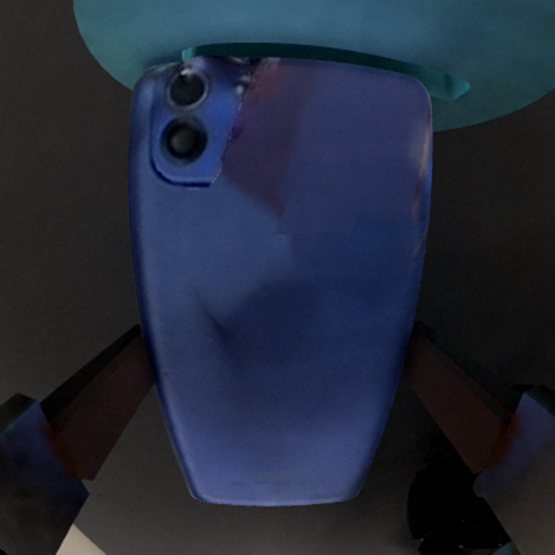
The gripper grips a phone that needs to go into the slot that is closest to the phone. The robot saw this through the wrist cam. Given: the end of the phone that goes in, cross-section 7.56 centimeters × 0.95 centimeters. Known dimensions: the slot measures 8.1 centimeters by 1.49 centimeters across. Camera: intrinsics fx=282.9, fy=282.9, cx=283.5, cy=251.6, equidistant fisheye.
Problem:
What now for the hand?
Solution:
Swing the phone's tail end 8° closer to the camera, pivoting on its leading end. Shift the phone 13.2 mm right and 6.3 mm farther from the camera. Then guide it straight in.

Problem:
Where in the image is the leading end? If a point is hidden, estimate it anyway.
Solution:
[284, 59]

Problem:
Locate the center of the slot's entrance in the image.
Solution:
[337, 64]

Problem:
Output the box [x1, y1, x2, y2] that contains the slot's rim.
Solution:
[182, 42, 466, 100]

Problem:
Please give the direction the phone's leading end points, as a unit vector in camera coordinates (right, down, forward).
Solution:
[0.02, -0.98, -0.22]

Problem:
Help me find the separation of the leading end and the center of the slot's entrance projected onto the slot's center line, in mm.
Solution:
3.0

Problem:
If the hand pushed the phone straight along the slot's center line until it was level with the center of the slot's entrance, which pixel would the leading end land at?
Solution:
[285, 50]

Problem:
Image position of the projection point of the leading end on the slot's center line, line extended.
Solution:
[337, 73]
